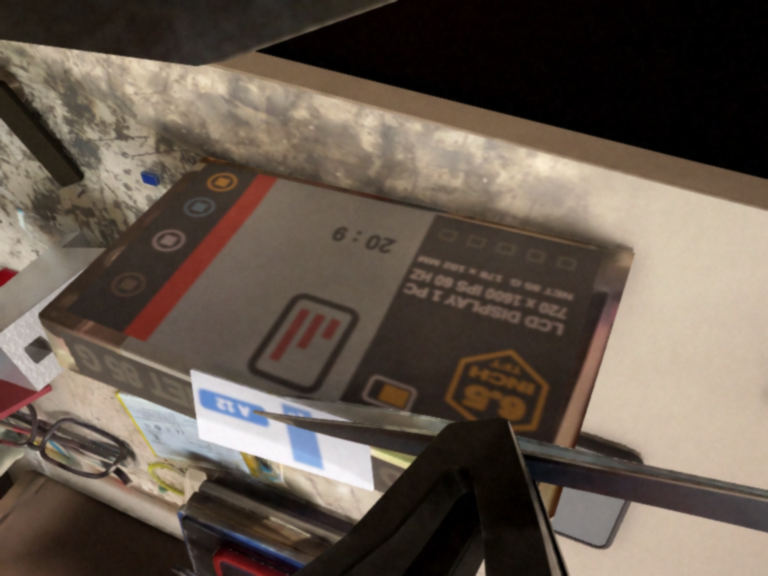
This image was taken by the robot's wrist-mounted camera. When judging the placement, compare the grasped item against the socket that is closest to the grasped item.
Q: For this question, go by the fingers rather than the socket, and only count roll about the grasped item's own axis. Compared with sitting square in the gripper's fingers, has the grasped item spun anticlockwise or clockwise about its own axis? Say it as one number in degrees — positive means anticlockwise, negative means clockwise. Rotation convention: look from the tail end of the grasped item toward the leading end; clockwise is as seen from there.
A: +7

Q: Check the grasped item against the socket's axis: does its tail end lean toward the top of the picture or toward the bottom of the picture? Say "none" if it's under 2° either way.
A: none

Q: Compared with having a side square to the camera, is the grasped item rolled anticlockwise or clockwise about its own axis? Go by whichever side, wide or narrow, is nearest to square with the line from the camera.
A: clockwise

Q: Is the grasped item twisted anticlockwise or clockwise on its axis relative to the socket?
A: anticlockwise

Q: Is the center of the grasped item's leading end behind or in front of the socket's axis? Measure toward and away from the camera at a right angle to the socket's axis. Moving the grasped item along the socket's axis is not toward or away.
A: behind

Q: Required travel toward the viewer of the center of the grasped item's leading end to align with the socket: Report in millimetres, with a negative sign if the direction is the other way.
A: +3.8
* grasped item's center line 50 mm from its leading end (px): (386, 429)
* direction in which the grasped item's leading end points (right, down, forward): [-0.73, -0.02, 0.68]
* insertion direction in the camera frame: [-0.73, -0.04, 0.68]
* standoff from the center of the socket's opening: 151.1 mm
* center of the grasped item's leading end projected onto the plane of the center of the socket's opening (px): (47, 350)
